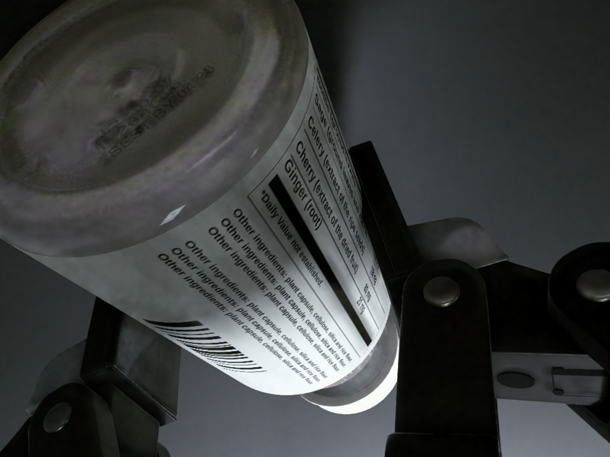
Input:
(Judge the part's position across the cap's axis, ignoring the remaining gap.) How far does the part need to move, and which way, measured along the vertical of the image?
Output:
4.6 mm toward the top
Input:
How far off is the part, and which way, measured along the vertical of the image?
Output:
4.6 mm toward the bottom
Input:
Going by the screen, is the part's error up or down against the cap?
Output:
The error is down on the screen.
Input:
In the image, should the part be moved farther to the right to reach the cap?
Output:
No
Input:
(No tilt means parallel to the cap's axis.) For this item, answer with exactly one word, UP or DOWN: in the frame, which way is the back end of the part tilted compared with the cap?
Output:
DOWN
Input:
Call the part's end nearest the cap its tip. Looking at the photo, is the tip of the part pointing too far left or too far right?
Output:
It's pointing too far left.
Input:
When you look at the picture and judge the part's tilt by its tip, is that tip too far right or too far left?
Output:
The tip is too far left.
